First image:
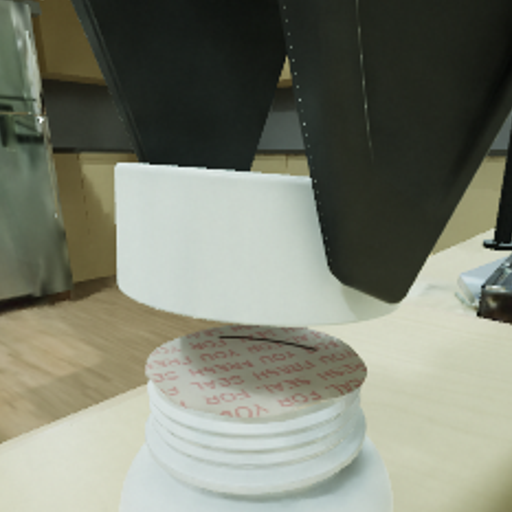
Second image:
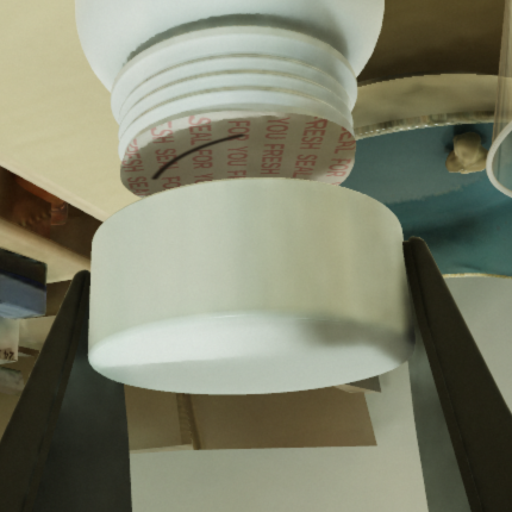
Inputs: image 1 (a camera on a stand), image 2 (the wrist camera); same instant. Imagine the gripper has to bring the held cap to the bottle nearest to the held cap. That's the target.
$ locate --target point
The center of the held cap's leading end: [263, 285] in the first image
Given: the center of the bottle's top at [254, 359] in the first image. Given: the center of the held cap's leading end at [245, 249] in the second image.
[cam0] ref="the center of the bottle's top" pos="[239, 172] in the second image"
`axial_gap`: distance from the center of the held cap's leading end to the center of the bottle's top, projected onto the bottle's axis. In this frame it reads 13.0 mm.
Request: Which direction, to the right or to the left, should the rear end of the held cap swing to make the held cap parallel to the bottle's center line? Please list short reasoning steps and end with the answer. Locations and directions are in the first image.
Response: Leading end at [263, 285]
10 mm back along its center line: [267, 221]
If it were straight, that would be at [262, 222]
The difference has a component of 4.7 px to the right
At about 6.48 px/mm, that's 4.7 / 6.48 = 0.7 mm
Its rear end leans asin(0.7 / 10) = 4° that way, so its leading end points to the left
Final answer: Left
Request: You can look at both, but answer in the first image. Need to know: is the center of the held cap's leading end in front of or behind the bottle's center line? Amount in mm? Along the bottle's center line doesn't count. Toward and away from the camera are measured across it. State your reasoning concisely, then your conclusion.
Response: The first image: leading end at [263, 285], bottle at [254, 359]
The second image: leading end at [245, 249], bottle at [239, 172]
Let g be the gap along the axis, d the offset away from the first image's camera, and s the offset to the right in the first image
s ≈ 1.7 mm
In the first image it looks 12.0 mm out along the axis: 0.91 g + 0.41 d = 12.0
In the second image it looks 0.3 mm across the axis (right is positive): -0.9 d + 0.44 s = 0.3
Solving: g = 13.0 mm, d = 0.5 mm
Final answer: 0.5 mm behind
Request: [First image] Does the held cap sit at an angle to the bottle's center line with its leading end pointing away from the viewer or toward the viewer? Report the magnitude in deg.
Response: 2 degrees toward
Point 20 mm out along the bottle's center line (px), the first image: [252, 241]
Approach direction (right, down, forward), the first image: [-0.01, 0.94, 0.35]
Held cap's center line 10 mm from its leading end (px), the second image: [249, 315]
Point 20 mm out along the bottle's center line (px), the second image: [246, 299]
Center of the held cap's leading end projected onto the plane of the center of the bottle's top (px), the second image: [241, 168]
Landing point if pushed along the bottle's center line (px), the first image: [264, 358]
